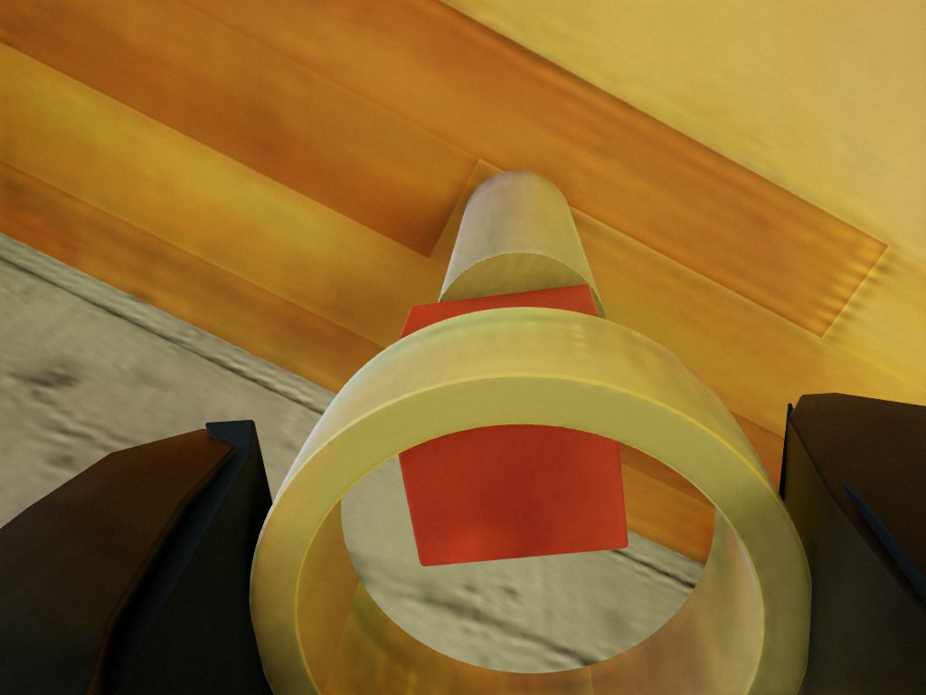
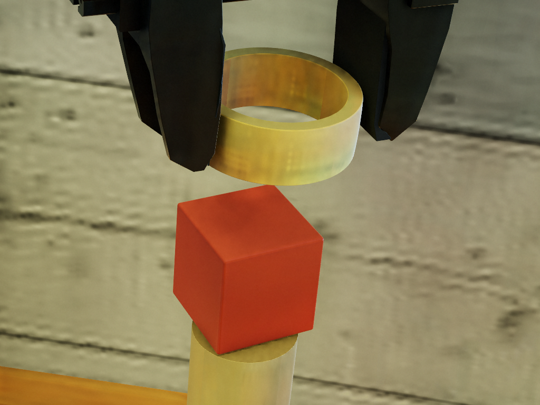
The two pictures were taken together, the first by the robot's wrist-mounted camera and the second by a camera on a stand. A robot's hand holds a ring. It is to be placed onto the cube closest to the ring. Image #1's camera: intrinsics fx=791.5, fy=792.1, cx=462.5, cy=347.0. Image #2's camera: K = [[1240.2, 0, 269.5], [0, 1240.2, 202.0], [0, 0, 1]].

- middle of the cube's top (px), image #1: (509, 468)
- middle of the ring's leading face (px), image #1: (524, 523)
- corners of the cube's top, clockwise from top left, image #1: (380, 379), (612, 352), (630, 552), (418, 570)
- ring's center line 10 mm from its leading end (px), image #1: (524, 593)
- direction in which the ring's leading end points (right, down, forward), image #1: [0.08, -0.34, 0.94]
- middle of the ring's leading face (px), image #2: (270, 140)
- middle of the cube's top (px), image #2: (249, 219)
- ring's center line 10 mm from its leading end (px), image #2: (275, 104)
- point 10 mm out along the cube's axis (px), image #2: (252, 187)
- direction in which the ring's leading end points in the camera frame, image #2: [-0.11, 0.83, 0.55]
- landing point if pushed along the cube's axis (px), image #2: (260, 246)
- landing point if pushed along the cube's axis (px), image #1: (521, 383)

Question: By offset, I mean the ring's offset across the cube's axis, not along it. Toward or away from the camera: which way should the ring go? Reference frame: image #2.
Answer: Away from the camera

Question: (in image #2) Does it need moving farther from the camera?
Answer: Yes.

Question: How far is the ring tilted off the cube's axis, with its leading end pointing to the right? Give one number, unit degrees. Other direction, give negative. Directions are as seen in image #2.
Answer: -1

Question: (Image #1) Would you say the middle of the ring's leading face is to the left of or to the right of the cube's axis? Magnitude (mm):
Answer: 1.5 mm right

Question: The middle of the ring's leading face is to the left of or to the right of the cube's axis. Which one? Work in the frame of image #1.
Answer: right
